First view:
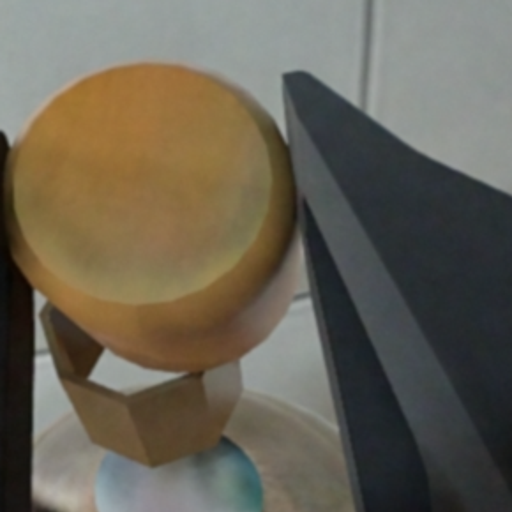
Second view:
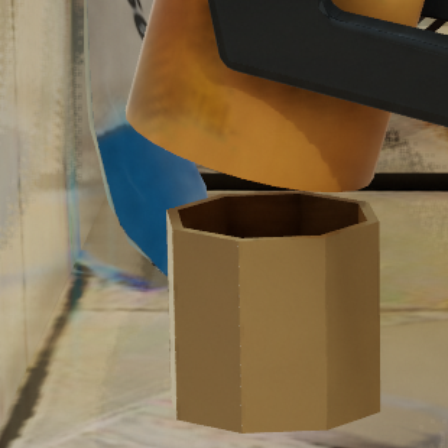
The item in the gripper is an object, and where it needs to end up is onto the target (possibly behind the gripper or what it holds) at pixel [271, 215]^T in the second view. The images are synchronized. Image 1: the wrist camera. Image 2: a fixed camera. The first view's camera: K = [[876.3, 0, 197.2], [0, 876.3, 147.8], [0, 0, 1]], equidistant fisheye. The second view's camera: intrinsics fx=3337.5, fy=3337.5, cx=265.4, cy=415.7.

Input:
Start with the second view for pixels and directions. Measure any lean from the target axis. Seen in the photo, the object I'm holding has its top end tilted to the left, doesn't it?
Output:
No
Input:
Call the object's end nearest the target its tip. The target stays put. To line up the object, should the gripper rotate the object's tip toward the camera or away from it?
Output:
Rotate the tip 4° toward the camera.
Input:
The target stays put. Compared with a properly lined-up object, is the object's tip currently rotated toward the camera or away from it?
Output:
The tip is rotated 4° away from the camera.
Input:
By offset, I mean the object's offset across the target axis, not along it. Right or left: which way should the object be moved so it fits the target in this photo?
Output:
right
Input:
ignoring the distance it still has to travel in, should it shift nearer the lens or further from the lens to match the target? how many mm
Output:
nearer the lens, 8 mm
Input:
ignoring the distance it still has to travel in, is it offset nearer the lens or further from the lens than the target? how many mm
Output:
further from the lens, 8 mm
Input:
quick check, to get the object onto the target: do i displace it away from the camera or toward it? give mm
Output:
toward the camera, 8 mm
